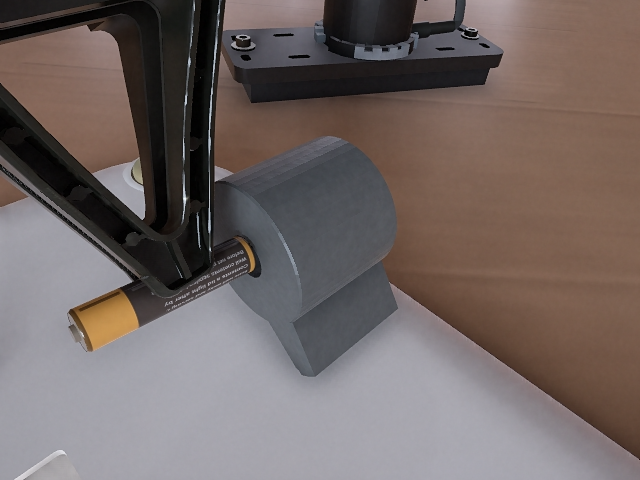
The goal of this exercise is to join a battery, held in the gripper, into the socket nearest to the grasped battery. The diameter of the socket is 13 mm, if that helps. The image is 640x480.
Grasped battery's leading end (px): (245, 252)
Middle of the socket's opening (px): (246, 256)
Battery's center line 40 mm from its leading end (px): (94, 324)
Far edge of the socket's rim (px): (237, 261)
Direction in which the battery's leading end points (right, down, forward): [0.72, -0.37, 0.58]
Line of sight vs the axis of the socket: 65.3°
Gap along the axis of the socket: 1.1 mm
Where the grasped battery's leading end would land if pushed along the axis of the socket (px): (249, 251)
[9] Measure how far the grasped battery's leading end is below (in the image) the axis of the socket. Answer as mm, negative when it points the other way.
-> -1.0
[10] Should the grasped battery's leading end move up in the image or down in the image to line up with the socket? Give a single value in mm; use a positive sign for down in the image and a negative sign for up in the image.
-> 1.0
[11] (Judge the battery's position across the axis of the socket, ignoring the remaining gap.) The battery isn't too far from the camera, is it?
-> No, it isn't.
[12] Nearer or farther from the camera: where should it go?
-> farther
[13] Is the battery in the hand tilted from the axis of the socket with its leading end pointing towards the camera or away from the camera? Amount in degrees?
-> Away, 2.0°
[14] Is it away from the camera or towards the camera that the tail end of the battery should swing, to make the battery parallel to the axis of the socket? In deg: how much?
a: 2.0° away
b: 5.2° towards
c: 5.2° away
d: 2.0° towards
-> a
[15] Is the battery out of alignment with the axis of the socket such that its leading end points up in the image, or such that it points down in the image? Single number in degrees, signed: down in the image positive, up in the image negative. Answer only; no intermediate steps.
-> 3.4
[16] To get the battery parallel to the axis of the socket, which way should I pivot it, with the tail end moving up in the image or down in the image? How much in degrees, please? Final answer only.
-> Down, 3.4°
